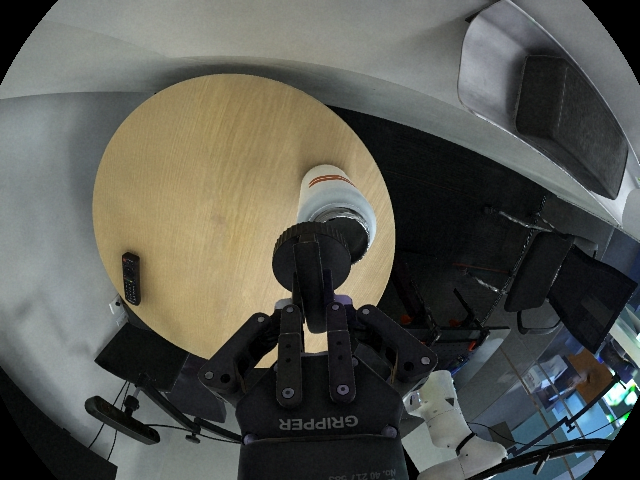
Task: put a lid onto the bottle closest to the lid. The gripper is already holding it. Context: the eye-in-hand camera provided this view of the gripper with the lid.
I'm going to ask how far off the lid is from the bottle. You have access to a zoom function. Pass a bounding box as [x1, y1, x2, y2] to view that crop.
[200, 130, 420, 350]
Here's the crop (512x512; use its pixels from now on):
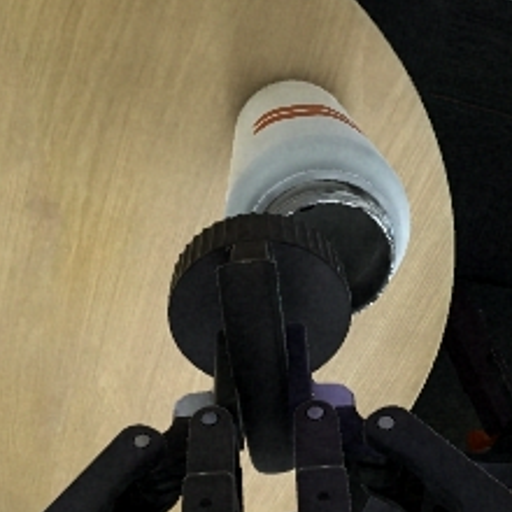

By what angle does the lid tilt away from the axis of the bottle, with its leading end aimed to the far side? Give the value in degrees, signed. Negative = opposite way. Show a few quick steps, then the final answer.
If it were straight, the lid would be seen about 29° from end-on
It's seen about 34° from end-on
Its rear end leans 34 - 29 = 5° to the far side, so its leading end points to the near side
So: -5

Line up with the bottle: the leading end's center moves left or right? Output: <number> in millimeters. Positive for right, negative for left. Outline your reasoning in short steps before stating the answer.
Leading end at (258, 289), bottle at (327, 263)
Gap along the axis ≈ 15.0 mm
Pushed straight on, it lands at (258, 272)
Its miss has a component of 70.1 px left
Scale that way ≈ 2.4 px/mm
Offset = 70.1 / 2.4 = 29.2 mm
So: +29.2
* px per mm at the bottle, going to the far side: 2.1
